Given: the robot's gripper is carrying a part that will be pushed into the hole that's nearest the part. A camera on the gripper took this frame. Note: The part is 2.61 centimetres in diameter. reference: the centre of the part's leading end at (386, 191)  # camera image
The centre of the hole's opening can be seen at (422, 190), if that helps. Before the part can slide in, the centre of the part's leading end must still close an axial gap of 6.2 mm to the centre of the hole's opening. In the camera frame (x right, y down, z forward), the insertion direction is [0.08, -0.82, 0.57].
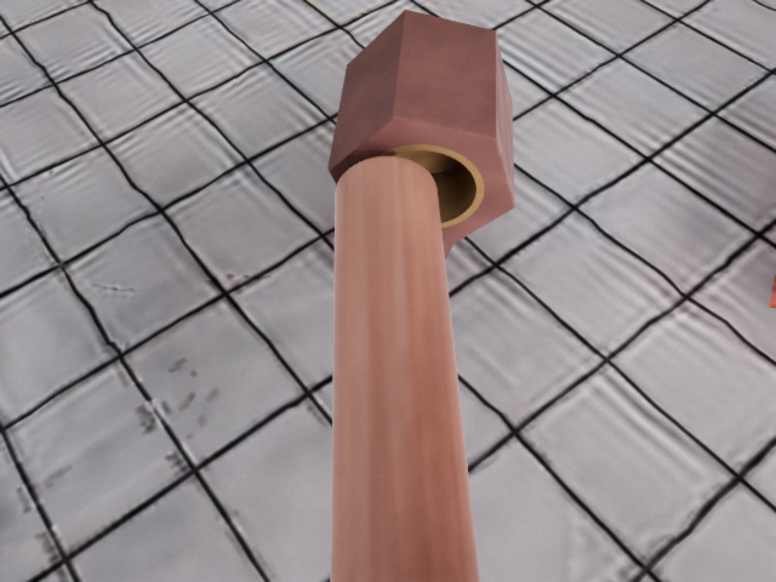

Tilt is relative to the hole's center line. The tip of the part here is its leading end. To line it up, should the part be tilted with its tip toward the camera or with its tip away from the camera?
Tilt it 2.0° with its tip toward the camera.
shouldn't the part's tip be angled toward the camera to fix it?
yes
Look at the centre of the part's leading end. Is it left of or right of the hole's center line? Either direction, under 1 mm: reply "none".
Left
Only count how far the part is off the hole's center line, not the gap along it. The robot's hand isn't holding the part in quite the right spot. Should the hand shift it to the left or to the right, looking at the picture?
It should shift it to the right.
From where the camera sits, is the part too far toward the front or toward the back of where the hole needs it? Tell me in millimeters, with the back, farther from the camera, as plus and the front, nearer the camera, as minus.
-4.8 mm
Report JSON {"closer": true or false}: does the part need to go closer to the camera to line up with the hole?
{"closer": false}
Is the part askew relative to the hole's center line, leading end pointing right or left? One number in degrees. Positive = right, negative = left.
-6.8
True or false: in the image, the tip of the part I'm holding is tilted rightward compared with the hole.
False
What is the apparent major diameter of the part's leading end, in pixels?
101 px
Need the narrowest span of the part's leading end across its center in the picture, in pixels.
72 px
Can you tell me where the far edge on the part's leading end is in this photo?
(384, 225)
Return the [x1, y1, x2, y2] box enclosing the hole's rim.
[369, 150, 476, 224]
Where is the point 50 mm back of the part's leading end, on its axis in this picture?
(394, 359)
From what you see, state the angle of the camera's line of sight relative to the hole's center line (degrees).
46.8°
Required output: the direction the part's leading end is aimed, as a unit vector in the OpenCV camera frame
[-0.04, -0.80, 0.60]
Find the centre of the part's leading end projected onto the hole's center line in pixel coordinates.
(421, 207)
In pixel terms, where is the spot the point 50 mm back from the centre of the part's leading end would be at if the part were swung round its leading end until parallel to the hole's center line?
(366, 362)
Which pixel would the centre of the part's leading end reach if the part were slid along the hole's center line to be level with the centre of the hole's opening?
(388, 174)
